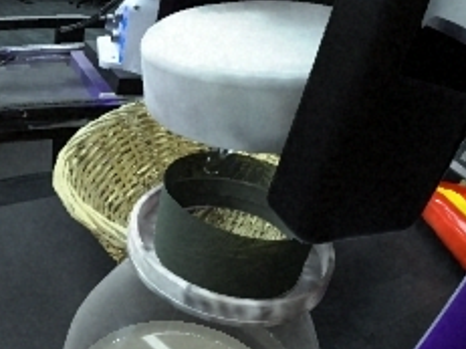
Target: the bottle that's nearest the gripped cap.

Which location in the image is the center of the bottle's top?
[238, 229]
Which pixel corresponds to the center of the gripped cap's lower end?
[274, 89]
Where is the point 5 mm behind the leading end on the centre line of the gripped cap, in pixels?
[275, 56]
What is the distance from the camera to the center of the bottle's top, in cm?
7.6 cm
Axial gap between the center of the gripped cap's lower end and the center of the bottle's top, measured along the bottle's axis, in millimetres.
24.3 mm
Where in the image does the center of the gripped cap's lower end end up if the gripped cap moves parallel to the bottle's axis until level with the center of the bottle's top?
[233, 229]
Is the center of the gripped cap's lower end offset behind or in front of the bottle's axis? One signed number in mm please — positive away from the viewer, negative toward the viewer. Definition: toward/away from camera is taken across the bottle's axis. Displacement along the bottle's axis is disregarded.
-0.4
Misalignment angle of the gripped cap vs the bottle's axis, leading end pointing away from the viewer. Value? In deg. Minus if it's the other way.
10
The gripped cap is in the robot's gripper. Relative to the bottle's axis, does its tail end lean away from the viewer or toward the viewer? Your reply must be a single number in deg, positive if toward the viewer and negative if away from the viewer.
10
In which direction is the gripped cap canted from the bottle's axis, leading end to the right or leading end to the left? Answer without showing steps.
right
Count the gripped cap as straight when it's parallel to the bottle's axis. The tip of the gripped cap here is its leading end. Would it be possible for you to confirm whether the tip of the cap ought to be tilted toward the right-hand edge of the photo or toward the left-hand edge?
It ought to be tilted toward the left-hand edge.
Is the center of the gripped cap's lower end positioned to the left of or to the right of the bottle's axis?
left
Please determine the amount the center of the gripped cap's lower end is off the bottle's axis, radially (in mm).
0.8
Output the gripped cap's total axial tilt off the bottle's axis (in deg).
16
